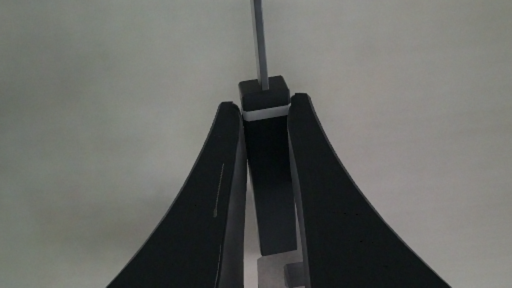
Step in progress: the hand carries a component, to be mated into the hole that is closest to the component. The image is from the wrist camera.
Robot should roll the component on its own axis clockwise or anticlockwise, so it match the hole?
clockwise
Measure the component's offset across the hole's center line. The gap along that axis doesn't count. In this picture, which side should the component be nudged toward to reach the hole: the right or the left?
It should be nudged toward the right.
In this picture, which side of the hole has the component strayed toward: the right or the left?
It has strayed toward the left.
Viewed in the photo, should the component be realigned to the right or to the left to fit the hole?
Right
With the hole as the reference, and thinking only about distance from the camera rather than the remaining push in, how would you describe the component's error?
Further from the camera than the target
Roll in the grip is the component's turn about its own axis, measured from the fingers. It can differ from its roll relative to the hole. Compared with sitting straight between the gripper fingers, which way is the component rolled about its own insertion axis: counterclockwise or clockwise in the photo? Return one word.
counterclockwise
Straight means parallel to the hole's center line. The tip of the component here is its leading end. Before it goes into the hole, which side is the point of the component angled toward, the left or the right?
It's angled toward the left.
